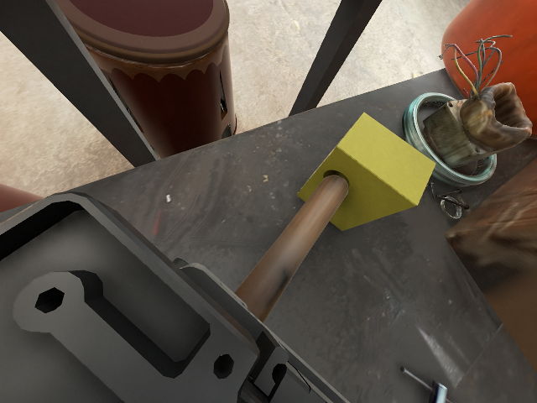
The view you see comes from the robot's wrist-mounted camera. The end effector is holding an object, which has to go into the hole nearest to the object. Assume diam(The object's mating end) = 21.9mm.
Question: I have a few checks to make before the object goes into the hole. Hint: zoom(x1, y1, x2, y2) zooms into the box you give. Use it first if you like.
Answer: zoom(290, 150, 390, 250)
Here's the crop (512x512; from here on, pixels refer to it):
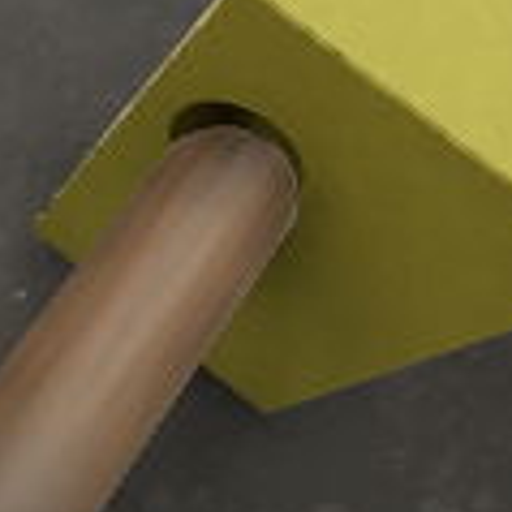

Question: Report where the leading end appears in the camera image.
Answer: [242, 168]

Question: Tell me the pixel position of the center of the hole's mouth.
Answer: [233, 156]

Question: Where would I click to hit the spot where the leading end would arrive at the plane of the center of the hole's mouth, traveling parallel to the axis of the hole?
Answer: [245, 163]

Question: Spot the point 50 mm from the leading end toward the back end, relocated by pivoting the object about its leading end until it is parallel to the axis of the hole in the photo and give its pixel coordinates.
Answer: [73, 407]

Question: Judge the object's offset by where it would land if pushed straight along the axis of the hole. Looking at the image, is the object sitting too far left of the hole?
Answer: No

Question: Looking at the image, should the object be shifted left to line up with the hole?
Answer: Yes

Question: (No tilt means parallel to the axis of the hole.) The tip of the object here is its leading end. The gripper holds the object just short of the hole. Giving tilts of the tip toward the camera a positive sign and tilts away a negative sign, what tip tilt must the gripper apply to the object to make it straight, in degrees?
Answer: +5°

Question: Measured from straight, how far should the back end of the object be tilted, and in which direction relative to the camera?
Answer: 5°, away from the camera
